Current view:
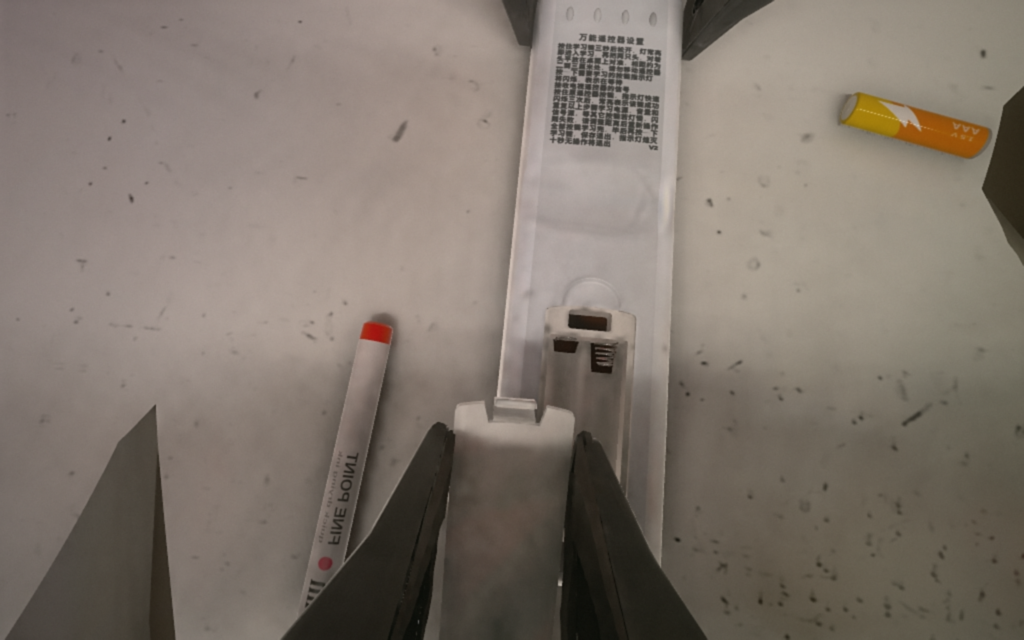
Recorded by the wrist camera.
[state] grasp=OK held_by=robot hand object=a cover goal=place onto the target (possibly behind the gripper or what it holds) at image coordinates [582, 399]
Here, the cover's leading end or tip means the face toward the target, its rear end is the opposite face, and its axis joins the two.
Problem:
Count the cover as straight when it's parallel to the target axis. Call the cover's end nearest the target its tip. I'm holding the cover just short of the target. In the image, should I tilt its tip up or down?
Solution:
Down
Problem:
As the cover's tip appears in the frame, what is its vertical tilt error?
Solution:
Tip tilted up
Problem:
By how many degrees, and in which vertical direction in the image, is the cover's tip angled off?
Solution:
16° up
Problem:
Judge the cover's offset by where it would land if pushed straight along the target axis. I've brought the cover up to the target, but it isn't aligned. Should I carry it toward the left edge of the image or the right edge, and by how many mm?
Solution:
The right edge, 18.5 mm
